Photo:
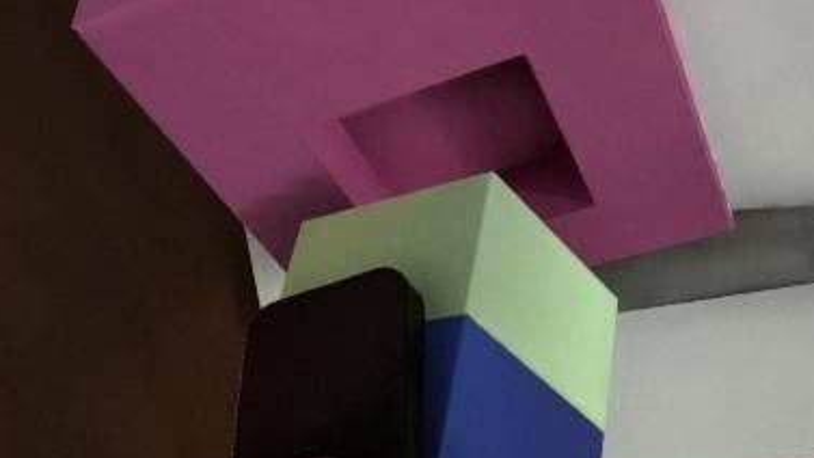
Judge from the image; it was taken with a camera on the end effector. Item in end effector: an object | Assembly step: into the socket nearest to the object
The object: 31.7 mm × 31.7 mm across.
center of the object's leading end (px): (458, 259)
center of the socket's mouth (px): (452, 169)
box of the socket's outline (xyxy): [298, 53, 596, 261]
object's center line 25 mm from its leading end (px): (425, 427)
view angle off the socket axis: 47°
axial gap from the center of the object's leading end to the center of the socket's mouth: 14 mm
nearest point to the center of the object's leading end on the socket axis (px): (457, 245)
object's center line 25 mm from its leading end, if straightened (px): (468, 420)
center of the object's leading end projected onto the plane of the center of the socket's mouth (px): (453, 183)

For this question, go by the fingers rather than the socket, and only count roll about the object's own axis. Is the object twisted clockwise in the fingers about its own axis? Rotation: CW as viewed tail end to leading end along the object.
no

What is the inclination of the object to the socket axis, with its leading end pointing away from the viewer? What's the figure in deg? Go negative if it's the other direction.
-6

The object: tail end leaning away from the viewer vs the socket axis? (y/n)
yes

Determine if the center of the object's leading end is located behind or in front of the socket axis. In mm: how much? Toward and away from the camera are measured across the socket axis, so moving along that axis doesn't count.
behind, 3 mm

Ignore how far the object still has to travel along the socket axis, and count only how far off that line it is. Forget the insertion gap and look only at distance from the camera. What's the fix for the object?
Move it toward the camera.

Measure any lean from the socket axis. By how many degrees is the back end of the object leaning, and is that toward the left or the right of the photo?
13°, toward the left.

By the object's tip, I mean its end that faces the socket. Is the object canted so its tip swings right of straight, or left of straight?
Right

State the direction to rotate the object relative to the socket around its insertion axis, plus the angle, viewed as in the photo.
clockwise, 12°

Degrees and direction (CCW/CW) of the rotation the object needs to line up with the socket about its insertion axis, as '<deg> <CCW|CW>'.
12 CW

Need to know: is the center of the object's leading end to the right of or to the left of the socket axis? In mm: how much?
0 mm
